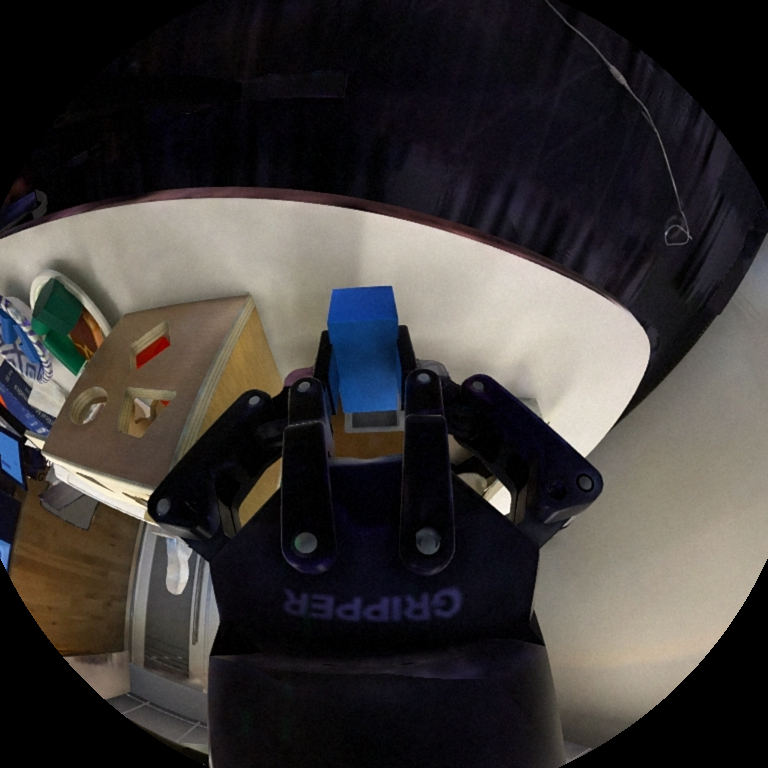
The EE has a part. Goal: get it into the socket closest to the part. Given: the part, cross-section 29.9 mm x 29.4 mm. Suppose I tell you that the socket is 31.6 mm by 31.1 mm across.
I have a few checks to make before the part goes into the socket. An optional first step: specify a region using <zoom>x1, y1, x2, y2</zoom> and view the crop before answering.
<zoom>230, 250, 460, 480</zoom>
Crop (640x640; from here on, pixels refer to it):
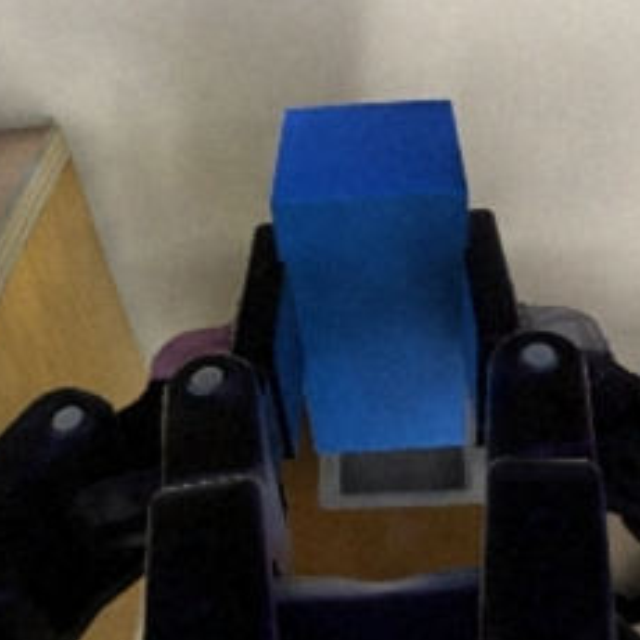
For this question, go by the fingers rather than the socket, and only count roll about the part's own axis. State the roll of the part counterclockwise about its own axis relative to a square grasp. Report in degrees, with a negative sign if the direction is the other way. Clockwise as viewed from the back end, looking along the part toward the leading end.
+0.2
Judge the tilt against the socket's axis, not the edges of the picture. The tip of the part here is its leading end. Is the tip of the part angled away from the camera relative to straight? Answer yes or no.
no
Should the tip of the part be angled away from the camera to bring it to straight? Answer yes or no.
yes
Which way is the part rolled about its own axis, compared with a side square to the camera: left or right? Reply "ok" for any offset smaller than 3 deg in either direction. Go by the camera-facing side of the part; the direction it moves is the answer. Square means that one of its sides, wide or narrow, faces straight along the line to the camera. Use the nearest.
ok
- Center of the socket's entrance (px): [400, 428]
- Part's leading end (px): [388, 394]
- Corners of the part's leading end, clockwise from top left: [320, 348], [452, 340], [464, 446], [316, 455]
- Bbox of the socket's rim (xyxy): [333, 365, 472, 495]
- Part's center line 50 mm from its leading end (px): [371, 194]
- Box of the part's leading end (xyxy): [316, 340, 464, 455]
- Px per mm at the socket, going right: 4.3
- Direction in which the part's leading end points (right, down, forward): [0.02, 0.69, 0.73]
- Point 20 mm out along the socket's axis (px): [398, 389]
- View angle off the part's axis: 42.1 deg
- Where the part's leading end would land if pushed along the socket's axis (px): [390, 430]
